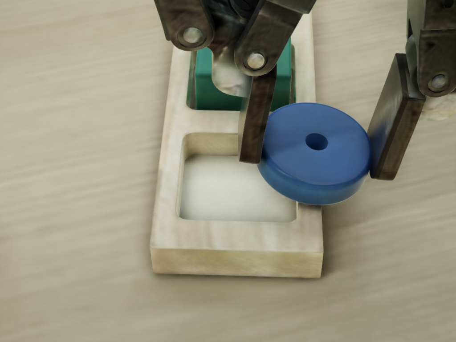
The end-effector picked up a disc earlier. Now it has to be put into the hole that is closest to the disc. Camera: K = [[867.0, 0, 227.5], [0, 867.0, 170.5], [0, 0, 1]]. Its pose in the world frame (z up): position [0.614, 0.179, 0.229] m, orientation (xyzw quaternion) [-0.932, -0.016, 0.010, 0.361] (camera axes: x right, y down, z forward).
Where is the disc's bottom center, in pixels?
(310, 162)

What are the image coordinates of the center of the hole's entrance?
(238, 175)

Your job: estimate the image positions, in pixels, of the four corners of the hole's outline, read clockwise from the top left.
(182, 132), (297, 134), (299, 222), (174, 219)

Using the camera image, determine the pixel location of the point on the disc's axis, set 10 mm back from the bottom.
(316, 142)

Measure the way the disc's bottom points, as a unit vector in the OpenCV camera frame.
[-0.12, 0.65, 0.75]

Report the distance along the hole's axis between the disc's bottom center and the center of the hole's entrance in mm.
3.8 mm

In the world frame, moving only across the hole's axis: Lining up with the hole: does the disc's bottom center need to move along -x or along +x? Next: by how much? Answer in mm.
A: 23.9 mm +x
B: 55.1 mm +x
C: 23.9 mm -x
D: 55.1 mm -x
C

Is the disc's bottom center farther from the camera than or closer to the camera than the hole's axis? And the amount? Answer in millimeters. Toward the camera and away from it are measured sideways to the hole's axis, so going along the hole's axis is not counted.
3.8 mm farther

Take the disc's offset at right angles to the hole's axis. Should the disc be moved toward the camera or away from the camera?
toward the camera

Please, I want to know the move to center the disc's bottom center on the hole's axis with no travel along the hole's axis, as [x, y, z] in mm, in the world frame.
[-23.9, -3.0, 0.0]

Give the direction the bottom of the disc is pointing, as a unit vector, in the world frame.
[-0.13, 0.02, -0.99]

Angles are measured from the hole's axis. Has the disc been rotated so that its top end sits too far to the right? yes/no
yes

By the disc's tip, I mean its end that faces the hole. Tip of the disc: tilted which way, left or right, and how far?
8° to the left

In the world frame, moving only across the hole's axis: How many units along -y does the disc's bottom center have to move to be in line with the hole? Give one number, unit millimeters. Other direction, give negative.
3.0
